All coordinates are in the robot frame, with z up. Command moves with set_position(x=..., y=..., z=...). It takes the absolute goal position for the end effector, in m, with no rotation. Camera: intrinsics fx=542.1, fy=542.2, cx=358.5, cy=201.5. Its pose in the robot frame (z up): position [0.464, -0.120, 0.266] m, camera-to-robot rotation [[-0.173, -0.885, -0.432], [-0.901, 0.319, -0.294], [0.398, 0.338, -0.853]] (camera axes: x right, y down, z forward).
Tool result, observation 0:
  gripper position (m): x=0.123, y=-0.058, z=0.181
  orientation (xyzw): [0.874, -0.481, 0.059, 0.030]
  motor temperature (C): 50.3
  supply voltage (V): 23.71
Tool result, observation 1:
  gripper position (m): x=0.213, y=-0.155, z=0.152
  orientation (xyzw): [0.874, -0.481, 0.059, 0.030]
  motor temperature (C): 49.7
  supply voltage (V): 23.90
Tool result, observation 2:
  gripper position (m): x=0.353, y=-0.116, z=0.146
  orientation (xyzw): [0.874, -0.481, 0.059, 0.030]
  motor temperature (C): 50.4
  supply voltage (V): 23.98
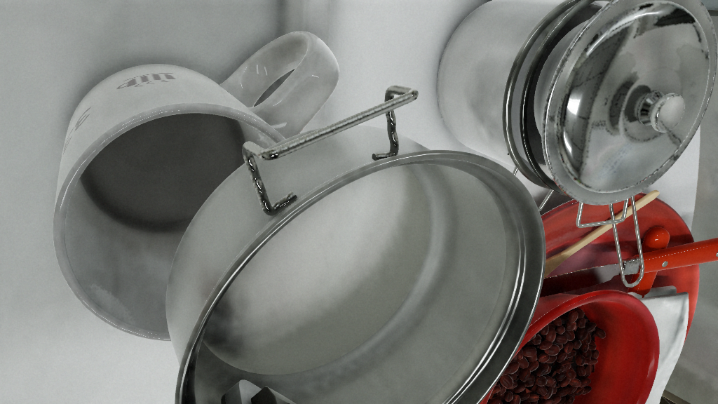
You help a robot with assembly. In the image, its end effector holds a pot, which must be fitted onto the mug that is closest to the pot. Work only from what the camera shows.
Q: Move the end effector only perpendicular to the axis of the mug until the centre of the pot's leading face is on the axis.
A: set_position(x=0.362, y=-0.087, z=0.146)
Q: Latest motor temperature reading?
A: 50.4 C
